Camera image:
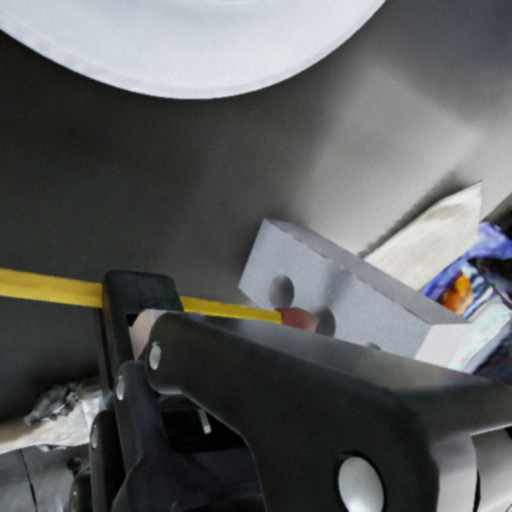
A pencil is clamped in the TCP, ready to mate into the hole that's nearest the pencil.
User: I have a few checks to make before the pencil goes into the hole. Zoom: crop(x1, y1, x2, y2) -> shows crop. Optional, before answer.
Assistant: crop(220, 240, 370, 390)
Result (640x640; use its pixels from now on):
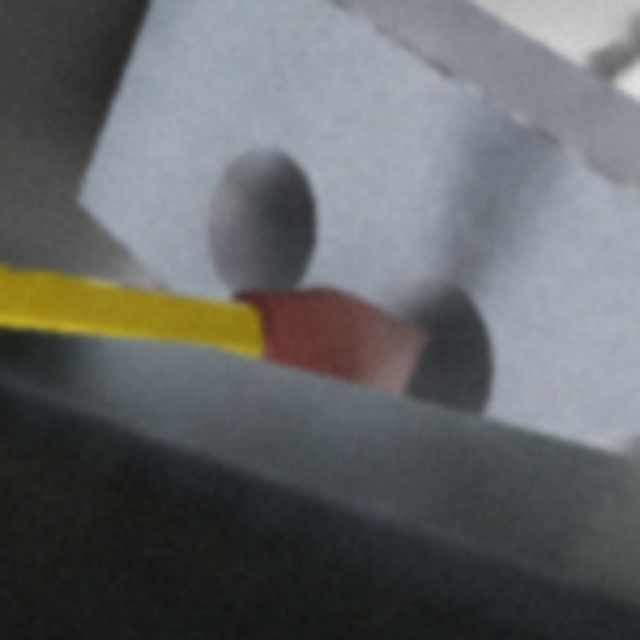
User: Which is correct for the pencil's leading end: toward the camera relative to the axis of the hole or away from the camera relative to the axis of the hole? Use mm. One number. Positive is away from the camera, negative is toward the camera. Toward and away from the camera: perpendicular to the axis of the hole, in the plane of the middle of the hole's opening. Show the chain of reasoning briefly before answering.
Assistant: Leading end at [409, 364], hole at [422, 361]
Gap along the axis ≈ 2.4 mm
Pushed straight in, it lands at [425, 364]
Its miss has a component of 2.9 px toward the camera
Scale that way ≈ 7.61 px/mm
Offset = 2.9 / 7.61 = 0.4 mm
Answer: -0.4
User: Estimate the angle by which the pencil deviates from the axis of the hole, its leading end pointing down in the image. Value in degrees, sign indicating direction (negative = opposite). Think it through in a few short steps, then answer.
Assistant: Leading end at [409, 364]
30 mm back along its center line: [164, 331]
If it were straight, that would be at [181, 370]
The difference has a component of 39.8 px up in the image
At about 11.42 px/mm, that's 39.8 / 11.42 = 3.5 mm
Its tail end leans asin(3.5 / 30) = 7° that way, so its leading end points down in the image
Answer: 7
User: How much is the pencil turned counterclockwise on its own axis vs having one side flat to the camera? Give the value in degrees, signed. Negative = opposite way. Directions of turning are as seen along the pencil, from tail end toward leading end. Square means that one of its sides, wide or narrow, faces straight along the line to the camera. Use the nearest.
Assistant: -28
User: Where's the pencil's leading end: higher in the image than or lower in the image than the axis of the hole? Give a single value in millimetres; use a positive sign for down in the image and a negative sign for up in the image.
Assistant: 0.3
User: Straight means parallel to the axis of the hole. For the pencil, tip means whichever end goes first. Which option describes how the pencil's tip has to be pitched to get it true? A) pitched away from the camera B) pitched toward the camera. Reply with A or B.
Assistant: A
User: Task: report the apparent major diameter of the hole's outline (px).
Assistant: 180 px
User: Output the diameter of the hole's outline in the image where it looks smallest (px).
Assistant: 135 px
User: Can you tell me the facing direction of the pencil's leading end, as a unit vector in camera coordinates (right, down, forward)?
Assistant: [0.82, 0.20, 0.54]
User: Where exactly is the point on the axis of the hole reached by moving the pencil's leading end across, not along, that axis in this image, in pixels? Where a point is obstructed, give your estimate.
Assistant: [406, 362]
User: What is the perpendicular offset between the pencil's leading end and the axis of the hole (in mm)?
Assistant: 0.5 mm
